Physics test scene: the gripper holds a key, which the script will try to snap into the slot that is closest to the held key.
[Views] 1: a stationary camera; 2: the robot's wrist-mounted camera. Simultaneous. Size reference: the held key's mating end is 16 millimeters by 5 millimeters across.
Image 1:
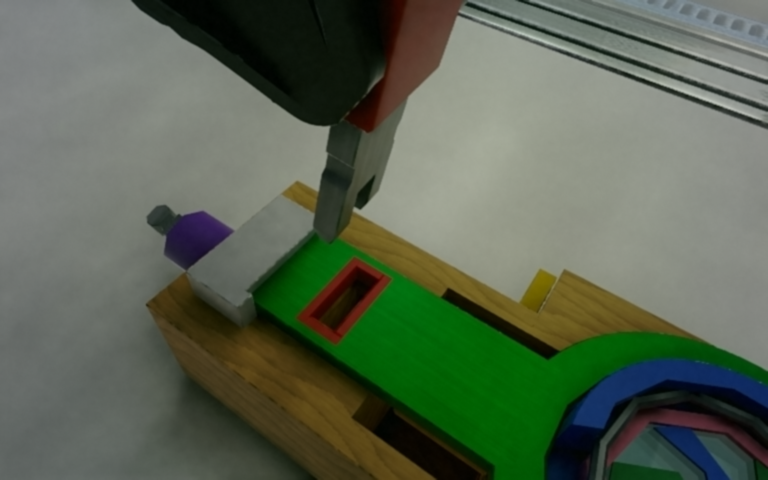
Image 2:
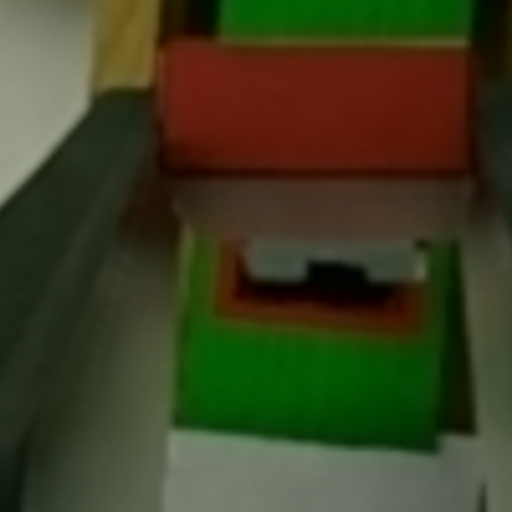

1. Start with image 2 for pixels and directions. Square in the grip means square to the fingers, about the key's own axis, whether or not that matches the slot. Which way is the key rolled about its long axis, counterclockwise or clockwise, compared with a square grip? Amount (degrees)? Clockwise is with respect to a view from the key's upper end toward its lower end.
Clockwise, 1°
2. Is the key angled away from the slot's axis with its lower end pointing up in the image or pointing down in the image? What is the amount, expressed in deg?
Down, 9°
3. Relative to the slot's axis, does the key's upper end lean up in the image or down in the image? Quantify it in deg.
Up, 9°
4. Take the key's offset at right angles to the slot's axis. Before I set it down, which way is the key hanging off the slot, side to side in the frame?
Right
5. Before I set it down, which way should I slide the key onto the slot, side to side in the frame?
Left
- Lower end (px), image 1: (343, 220)
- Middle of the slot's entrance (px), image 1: (346, 297)
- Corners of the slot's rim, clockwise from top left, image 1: (356, 267), (377, 280), (334, 330), (312, 316)
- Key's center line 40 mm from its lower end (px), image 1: (392, 29)
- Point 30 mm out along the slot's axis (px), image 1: (346, 211)
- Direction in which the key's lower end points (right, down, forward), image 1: [-0.22, 0.59, 0.78]
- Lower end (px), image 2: (338, 261)
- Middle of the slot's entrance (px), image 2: (321, 276)
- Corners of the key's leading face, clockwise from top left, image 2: (261, 243), (415, 244), (415, 279), (260, 278)
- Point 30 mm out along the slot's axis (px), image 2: (320, 265)
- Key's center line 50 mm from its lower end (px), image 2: (318, 114)
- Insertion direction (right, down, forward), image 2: [0.00, 0.28, 0.96]
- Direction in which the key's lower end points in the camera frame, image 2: [0.03, 0.43, 0.90]
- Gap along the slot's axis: 29 mm
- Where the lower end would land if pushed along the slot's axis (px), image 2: (336, 272)
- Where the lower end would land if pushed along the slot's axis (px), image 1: (343, 303)
